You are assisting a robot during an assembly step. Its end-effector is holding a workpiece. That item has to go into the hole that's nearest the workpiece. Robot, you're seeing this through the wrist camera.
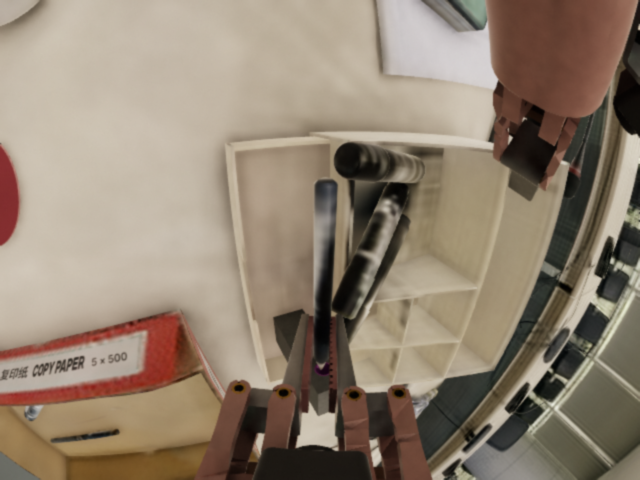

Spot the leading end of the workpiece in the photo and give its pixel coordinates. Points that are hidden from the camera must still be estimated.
(320, 369)
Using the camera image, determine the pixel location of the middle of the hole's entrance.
(323, 368)
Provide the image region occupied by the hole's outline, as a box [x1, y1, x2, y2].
[315, 362, 331, 374]
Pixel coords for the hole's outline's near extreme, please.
(323, 374)
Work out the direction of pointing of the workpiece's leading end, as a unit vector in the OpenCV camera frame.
[-0.01, 0.82, 0.57]
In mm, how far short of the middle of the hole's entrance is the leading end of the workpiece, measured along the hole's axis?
0.3 mm
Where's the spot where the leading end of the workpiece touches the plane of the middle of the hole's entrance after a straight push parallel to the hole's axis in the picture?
(320, 369)
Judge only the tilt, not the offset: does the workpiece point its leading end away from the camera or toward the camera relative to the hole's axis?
away
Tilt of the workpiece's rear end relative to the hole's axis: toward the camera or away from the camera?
toward
